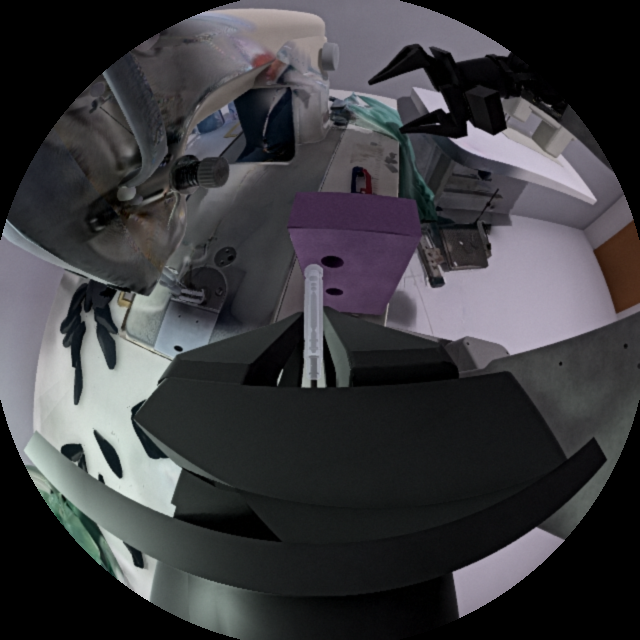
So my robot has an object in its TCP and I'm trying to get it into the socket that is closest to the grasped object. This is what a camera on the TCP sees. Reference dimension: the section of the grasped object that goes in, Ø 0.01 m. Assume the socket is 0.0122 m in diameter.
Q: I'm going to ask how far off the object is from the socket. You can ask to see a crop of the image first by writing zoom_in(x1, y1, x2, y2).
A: zoom_in(260, 230, 360, 330)
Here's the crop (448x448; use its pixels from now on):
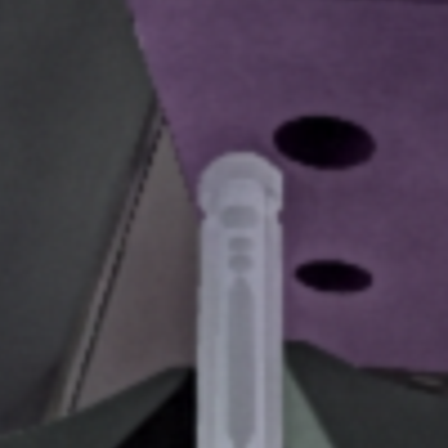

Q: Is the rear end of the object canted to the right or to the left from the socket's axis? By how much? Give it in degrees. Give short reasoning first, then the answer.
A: Leading end at [241, 167]
30 mm back along its center line: [240, 401]
If it were straight, that would be at [208, 401]
The difference has a component of 32.5 px to the right
At about 8.98 px/mm, that's 32.5 / 8.98 = 3.6 mm
Its rear end leans asin(3.6 / 30) = 7° that way, so its leading end points to the left
Answer: Right, 7 deg

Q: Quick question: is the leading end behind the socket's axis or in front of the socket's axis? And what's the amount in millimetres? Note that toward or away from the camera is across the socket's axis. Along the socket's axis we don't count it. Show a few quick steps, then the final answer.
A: Leading end at [241, 167], socket at [324, 143]
Gap along the axis ≈ 1.7 mm
Pushed straight in, it lands at [242, 156]
Its miss has a component of 22.5 px away from the viewer
Scale that way ≈ 4.2 px/mm
Offset = 22.5 / 4.2 = 5.4 mm
Answer: Behind, 5.4 mm

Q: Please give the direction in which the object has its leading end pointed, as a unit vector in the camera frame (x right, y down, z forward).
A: [-0.01, -0.95, 0.30]

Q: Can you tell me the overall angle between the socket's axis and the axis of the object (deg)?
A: 7 deg
